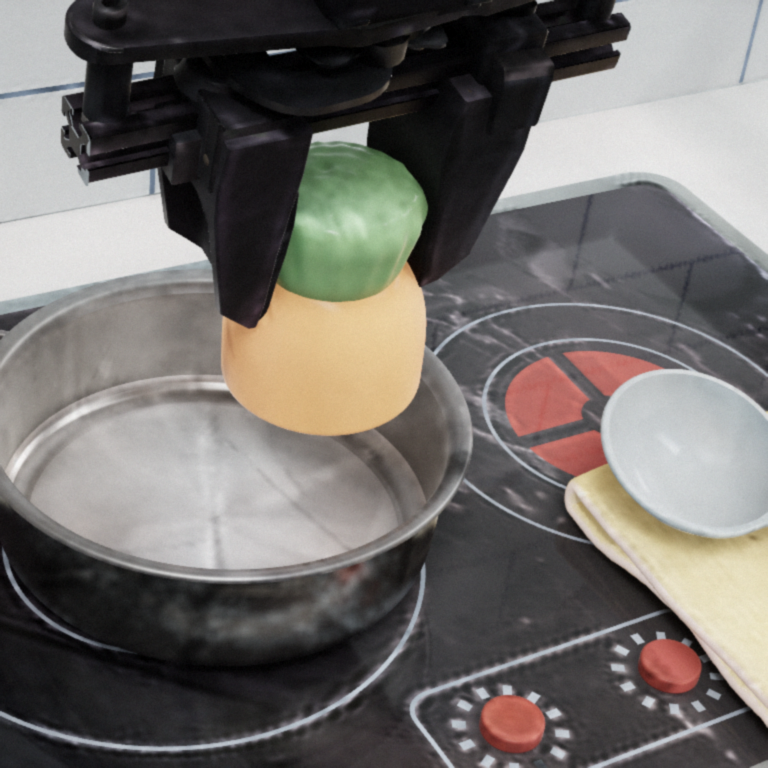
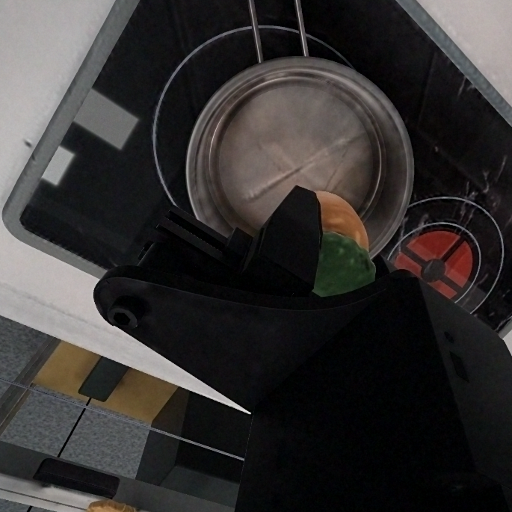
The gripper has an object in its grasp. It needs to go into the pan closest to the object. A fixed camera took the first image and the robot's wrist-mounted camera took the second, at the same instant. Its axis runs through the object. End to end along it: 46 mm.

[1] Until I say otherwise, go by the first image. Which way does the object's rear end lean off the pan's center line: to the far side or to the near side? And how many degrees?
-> near side, 2°
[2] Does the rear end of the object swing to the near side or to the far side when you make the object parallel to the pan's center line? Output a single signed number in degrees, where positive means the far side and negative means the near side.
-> 2
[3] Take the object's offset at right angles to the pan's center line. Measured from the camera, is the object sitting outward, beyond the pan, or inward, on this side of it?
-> Inward
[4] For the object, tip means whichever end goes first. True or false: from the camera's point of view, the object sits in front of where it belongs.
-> True
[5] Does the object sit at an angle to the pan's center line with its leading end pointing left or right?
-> right
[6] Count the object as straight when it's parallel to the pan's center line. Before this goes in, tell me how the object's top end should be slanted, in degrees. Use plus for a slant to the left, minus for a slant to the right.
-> -2°
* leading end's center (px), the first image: (320, 372)
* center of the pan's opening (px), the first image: (223, 412)
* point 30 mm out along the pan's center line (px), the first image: (233, 284)
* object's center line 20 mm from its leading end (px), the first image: (327, 286)
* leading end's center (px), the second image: (317, 235)
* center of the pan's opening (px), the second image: (304, 184)
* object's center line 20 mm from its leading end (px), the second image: (322, 255)
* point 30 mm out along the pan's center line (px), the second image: (313, 205)
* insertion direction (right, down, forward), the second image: [-0.19, -0.41, 0.89]
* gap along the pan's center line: 14.4 mm
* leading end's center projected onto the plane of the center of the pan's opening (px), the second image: (312, 223)
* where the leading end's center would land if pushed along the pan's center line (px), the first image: (313, 432)
